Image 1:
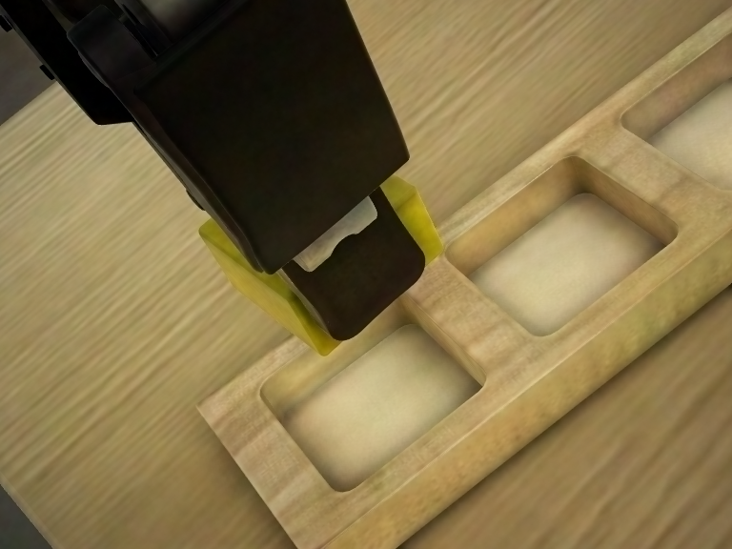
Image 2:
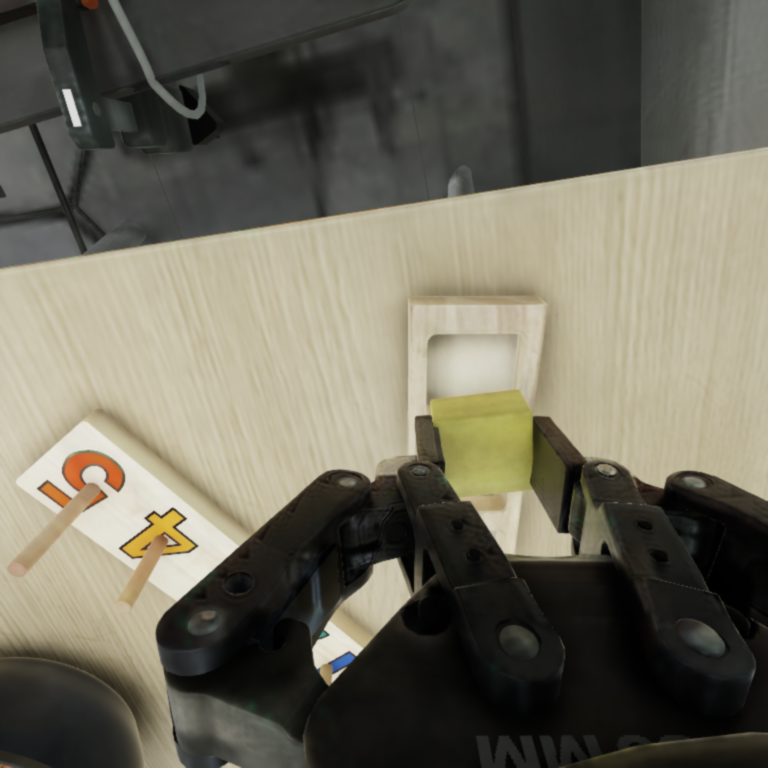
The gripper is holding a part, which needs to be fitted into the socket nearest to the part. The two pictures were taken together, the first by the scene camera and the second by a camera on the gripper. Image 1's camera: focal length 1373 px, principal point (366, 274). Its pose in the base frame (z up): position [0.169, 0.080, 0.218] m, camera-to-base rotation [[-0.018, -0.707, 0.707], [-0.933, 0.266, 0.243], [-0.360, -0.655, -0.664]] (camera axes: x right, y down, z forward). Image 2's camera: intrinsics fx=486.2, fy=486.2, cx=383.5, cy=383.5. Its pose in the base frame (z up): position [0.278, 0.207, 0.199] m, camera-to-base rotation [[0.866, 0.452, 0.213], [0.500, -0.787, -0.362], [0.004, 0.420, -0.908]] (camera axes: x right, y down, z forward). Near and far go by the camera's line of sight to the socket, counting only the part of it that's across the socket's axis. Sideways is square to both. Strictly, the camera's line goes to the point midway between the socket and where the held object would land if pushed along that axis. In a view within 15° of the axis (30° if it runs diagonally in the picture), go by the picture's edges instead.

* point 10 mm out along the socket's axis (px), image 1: (351, 354)
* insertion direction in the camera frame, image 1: [0.36, 0.66, 0.66]
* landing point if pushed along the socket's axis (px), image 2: (462, 389)
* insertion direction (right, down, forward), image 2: [0.00, -0.42, 0.91]
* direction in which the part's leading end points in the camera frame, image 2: [0.02, -0.42, 0.91]
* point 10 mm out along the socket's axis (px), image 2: (478, 388)
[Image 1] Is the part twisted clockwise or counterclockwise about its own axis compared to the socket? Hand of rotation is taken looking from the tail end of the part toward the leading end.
counterclockwise
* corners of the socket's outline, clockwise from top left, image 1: (252, 388), (395, 283), (495, 380), (339, 499)
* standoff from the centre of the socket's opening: 34.4 mm
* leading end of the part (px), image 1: (337, 270)
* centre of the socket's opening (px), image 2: (473, 378)
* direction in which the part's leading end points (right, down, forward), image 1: [0.35, 0.65, 0.68]
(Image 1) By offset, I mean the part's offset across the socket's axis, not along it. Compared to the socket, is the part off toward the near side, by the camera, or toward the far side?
Toward the near side, 3.4 mm.
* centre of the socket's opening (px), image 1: (369, 384)
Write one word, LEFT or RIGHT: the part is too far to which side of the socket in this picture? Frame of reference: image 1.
RIGHT
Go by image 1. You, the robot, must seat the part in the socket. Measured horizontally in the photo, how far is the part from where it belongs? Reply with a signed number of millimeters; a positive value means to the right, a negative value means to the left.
+6.0 mm
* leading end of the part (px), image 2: (477, 431)
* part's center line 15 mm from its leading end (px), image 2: (484, 454)
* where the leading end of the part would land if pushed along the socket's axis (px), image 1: (400, 380)
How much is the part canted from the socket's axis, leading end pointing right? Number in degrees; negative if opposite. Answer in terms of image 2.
1
